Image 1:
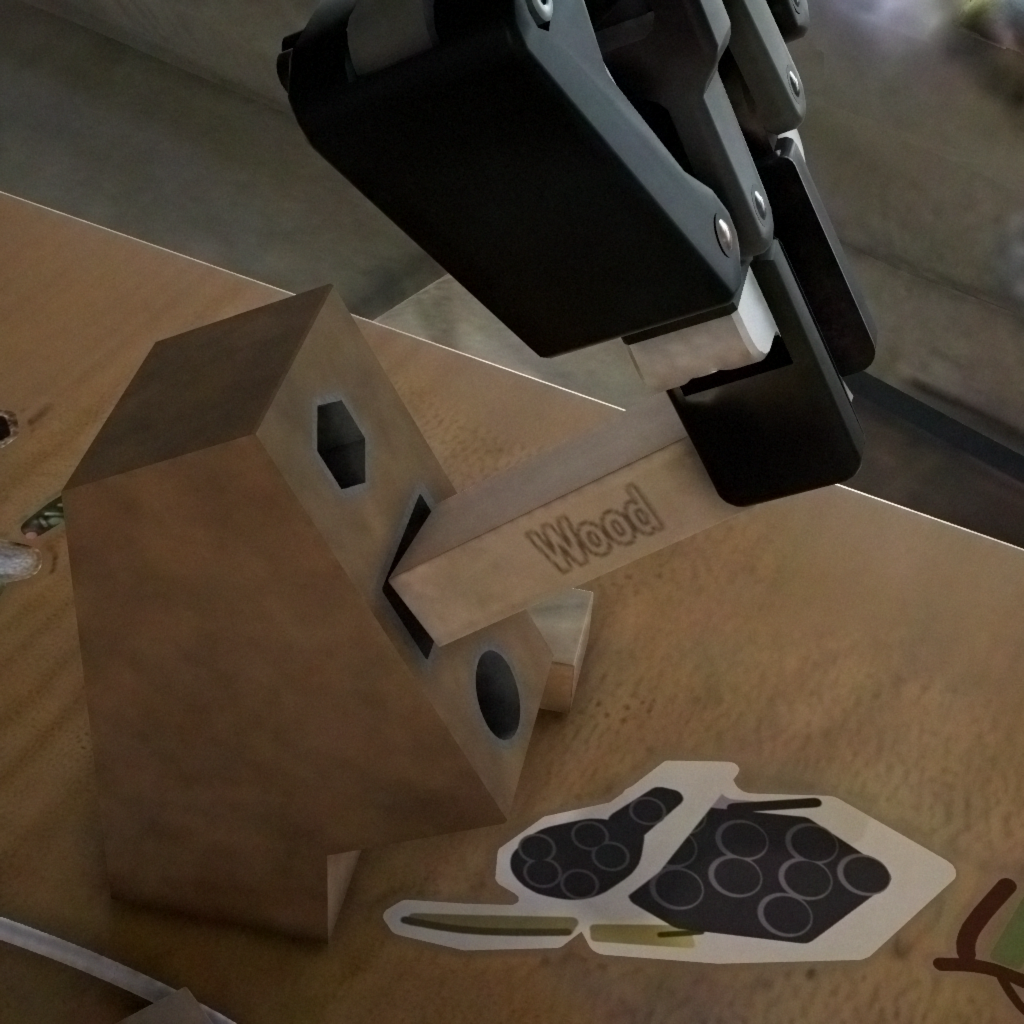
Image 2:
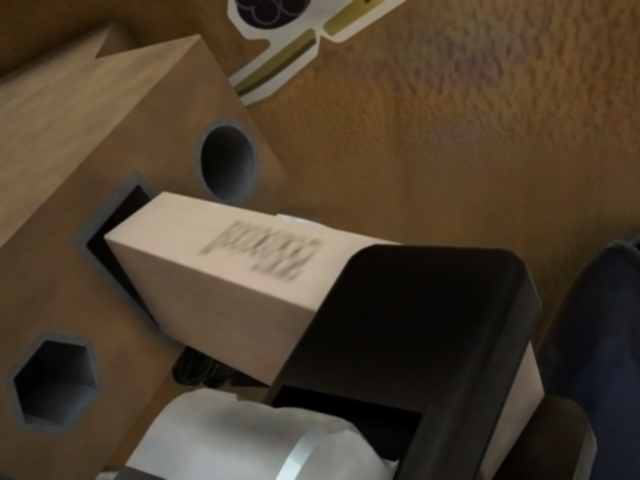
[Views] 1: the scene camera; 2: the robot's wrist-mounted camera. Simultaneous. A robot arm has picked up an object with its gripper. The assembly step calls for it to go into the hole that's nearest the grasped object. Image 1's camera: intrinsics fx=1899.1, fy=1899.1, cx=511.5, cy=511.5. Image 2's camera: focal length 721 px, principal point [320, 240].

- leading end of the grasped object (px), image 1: [436, 574]
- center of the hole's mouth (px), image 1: [423, 575]
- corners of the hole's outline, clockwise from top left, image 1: [420, 492], [462, 562], [427, 660], [381, 589]
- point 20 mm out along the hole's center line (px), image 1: [527, 549]
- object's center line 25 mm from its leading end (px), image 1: [552, 519]
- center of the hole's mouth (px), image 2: [152, 261]
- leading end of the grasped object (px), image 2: [163, 263]
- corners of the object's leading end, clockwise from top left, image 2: [101, 236], [163, 190], [217, 287], [163, 334]
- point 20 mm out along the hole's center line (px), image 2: [225, 265]
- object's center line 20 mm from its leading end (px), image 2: [225, 285]
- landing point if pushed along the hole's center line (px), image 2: [154, 263]
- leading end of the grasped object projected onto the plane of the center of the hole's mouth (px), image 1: [422, 578]

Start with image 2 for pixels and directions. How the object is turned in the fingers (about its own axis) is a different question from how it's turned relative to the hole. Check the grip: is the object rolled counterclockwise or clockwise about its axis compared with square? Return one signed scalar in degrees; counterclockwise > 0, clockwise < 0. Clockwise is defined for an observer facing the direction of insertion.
-7.0

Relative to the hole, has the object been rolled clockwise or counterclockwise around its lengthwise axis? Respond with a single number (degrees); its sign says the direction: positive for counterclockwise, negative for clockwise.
-8.1

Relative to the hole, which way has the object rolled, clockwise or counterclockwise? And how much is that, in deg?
clockwise, 8.1 degrees

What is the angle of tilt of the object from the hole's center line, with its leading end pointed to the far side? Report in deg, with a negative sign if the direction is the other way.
7.2

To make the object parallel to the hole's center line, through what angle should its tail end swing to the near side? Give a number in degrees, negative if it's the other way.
-7.2

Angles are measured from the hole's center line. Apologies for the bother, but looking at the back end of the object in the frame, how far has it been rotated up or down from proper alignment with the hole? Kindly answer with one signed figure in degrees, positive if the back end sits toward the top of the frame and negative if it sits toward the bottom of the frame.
-9.1°

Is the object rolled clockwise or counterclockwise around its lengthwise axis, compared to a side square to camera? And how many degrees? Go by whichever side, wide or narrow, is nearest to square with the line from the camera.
clockwise, 34.9 degrees

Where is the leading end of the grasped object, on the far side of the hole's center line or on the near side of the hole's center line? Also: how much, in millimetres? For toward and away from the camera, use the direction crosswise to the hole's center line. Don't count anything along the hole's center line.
far side, 0.5 mm

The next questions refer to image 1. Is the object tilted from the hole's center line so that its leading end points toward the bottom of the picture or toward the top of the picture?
down

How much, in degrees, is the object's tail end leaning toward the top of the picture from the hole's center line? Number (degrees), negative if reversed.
9.2
